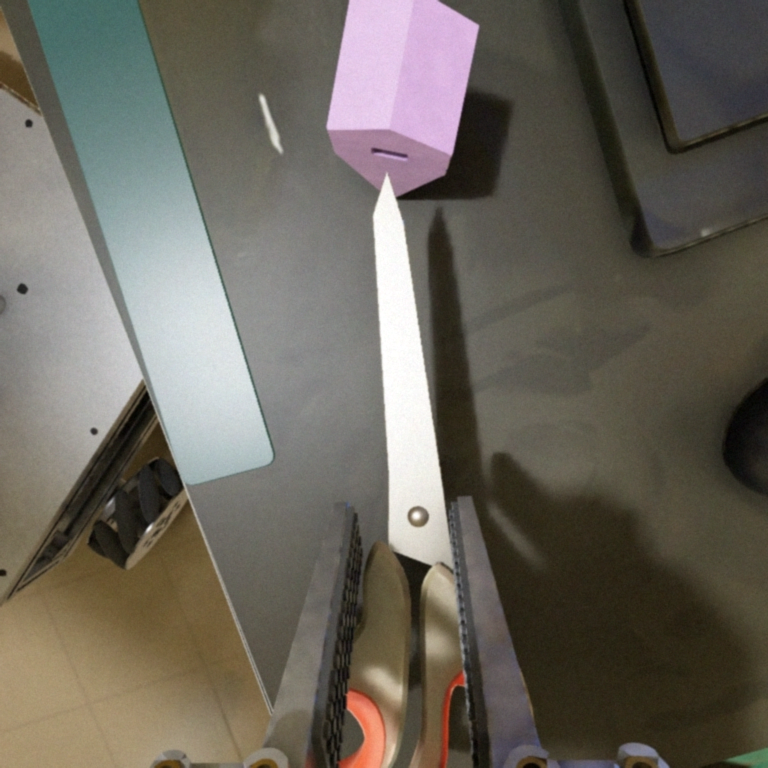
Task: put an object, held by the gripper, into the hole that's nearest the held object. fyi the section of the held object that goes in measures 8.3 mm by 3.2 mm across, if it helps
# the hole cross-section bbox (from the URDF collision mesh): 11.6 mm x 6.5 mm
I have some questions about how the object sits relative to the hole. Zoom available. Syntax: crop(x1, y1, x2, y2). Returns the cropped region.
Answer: crop(330, 100, 500, 270)
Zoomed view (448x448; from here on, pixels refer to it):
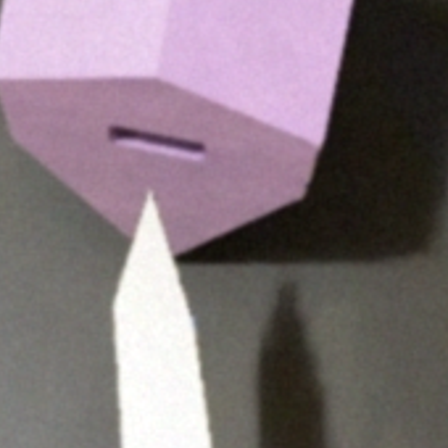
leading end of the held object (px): [150, 188]
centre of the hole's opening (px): [156, 143]
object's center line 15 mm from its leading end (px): [154, 320]
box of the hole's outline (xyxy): [107, 124, 206, 161]
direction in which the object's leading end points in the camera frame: [-0.03, -0.99, -0.11]
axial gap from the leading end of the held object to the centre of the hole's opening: 5.9 mm
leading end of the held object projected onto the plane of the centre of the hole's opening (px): [160, 137]
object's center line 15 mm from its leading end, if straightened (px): [125, 318]

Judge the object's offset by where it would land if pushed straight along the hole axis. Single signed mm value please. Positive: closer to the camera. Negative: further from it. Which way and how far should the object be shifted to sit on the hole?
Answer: -2.5
